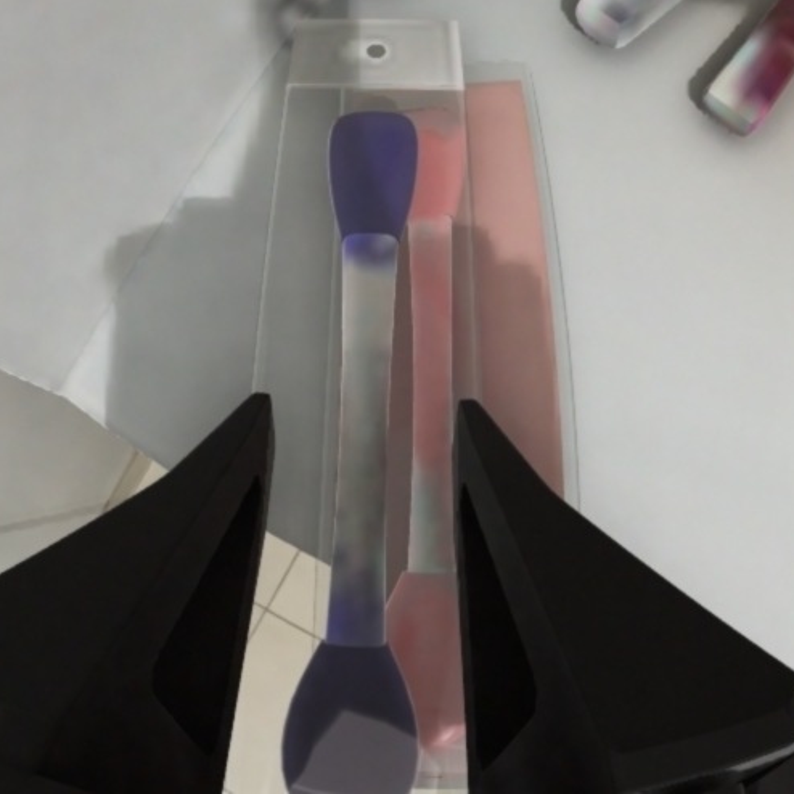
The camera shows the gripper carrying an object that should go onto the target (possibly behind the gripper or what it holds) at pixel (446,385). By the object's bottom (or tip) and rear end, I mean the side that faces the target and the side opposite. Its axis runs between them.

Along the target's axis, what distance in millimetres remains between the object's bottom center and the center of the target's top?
Hard to tell from nearly end-on: about 0 to 15 mm. A look from the side would settle it.
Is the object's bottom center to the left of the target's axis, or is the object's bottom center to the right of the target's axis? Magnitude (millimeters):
Left, 15 mm
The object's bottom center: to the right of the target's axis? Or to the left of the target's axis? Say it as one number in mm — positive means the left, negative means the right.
15
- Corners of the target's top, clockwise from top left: [355, 111], [518, 99], [553, 723], [330, 722]
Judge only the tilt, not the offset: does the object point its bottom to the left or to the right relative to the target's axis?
Left
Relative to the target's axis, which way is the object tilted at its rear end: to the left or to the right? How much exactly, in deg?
Right, 8.2°
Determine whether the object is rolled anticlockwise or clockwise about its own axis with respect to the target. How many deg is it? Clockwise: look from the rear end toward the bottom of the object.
Clockwise, 0.4°
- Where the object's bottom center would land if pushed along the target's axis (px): [375, 392]
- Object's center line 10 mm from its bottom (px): [365, 368]
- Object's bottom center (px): [366, 380]
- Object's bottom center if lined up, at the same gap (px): [444, 372]
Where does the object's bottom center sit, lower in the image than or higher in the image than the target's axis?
Lower
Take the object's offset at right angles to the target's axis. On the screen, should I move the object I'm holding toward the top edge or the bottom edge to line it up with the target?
top
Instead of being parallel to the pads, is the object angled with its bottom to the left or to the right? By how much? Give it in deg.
Right, 0.3°
